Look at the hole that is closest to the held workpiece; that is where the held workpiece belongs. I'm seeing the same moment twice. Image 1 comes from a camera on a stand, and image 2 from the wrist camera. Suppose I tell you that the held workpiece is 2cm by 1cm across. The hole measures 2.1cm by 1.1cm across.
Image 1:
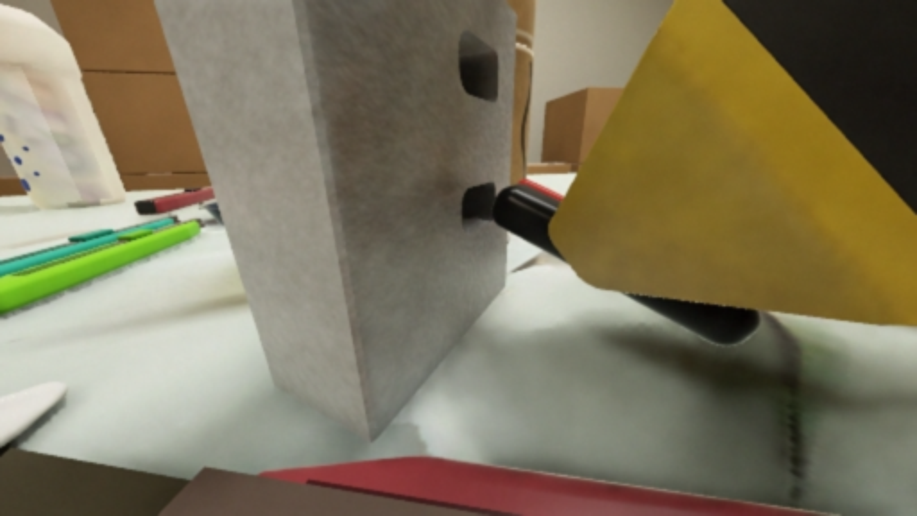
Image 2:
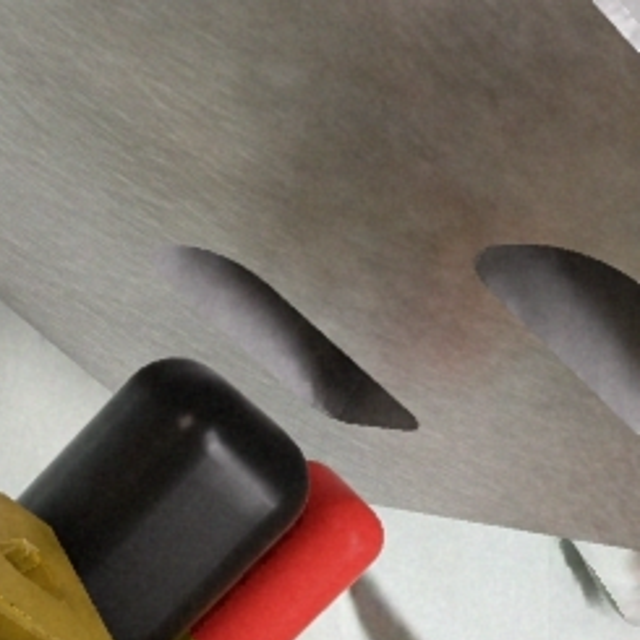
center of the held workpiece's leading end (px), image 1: [504, 196]
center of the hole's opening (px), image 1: [480, 206]
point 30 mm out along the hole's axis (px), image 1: [611, 216]
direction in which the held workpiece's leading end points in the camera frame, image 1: [-0.82, -0.50, 0.28]
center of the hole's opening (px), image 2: [279, 339]
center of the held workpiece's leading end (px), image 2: [288, 433]
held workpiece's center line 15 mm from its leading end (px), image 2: [128, 597]
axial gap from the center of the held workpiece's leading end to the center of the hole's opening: 5.4 mm
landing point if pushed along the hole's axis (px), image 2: [330, 364]
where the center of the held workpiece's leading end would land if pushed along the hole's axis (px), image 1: [484, 195]
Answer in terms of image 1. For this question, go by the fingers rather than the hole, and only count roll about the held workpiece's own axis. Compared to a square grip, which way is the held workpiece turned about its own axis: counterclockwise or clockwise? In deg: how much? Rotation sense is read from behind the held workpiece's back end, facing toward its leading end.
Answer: counterclockwise, 5 degrees
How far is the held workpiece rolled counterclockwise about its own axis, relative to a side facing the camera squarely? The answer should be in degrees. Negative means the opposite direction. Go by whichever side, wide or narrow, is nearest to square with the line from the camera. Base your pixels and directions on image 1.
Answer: 15
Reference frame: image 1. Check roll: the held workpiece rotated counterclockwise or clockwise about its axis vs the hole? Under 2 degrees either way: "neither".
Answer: neither
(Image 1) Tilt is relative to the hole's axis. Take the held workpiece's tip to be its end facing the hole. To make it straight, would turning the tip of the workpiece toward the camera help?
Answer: No
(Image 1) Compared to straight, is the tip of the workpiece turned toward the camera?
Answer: Yes
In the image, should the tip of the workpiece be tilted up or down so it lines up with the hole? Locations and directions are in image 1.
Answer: down
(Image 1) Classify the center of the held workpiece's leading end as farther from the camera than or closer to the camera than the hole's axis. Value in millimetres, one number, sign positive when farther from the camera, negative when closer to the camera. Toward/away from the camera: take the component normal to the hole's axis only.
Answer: 2.2
